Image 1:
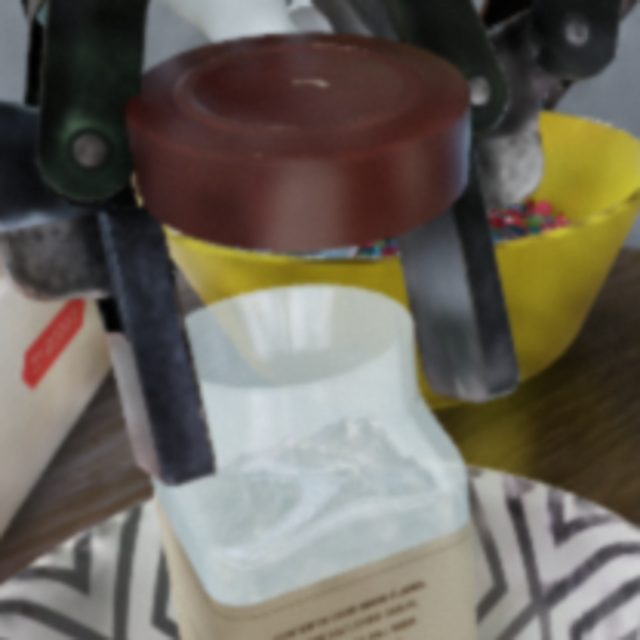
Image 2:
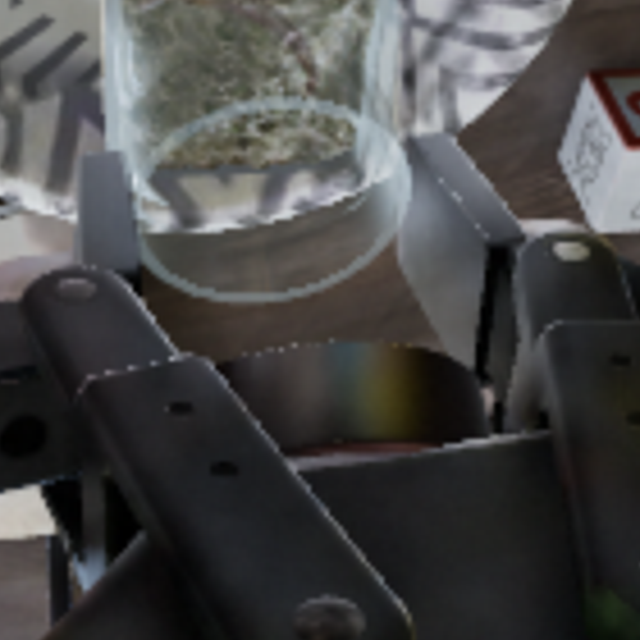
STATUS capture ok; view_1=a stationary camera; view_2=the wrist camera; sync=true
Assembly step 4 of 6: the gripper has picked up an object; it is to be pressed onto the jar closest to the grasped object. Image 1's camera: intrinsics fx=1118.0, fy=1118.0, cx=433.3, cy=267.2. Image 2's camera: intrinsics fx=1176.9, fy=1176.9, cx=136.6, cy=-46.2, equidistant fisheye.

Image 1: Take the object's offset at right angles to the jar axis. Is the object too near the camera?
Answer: Yes
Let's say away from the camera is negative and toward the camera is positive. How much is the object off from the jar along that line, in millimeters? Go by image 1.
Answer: +9.6 mm
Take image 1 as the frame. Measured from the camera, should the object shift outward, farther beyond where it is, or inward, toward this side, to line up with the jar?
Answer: Outward
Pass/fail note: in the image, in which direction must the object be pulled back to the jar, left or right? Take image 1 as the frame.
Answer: Left
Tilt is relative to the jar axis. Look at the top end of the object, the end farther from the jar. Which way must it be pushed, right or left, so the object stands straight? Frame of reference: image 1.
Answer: Left
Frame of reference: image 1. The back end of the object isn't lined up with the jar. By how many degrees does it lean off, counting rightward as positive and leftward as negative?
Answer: +3°
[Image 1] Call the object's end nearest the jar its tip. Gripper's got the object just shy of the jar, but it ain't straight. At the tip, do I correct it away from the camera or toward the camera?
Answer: Toward
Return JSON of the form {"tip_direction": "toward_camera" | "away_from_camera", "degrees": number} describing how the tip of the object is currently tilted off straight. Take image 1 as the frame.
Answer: {"tip_direction": "away_from_camera", "degrees": 9}
